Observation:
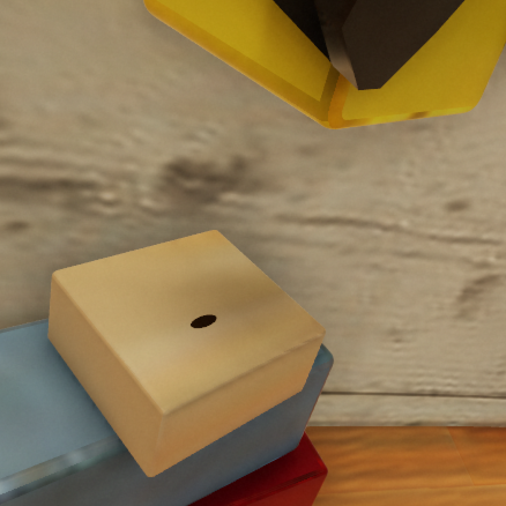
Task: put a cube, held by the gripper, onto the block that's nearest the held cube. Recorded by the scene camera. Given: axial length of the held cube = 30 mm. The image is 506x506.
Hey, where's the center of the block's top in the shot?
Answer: x=195, y=300

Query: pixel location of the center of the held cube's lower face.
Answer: x=315, y=67

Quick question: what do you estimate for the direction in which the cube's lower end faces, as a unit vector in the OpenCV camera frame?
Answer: [-0.30, 0.83, 0.48]

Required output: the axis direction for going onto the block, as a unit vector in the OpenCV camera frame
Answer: [-0.30, 0.82, 0.49]

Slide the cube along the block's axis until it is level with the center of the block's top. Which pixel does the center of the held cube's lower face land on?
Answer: x=239, y=318

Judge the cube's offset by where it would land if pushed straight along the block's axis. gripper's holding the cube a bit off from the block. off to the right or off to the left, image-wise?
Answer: to the right

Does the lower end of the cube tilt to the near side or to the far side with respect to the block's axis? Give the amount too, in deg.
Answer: near side, 1 degree

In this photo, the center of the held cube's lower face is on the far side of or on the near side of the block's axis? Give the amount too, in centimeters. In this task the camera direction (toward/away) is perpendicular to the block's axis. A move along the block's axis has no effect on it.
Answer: near side, 0.17 cm
